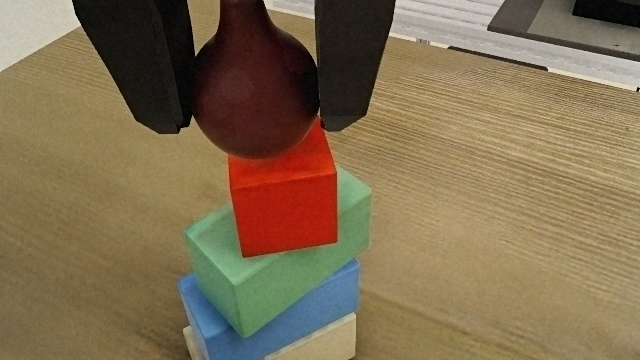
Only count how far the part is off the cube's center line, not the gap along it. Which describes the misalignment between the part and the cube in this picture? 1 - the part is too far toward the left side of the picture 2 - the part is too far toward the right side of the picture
1
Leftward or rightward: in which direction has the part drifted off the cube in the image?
Leftward
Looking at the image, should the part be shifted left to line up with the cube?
No
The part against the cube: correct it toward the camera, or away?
away
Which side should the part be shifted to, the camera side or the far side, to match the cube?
The far side, 6 mm.
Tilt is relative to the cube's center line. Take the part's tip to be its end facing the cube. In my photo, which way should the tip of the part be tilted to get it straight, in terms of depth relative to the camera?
Toward the camera
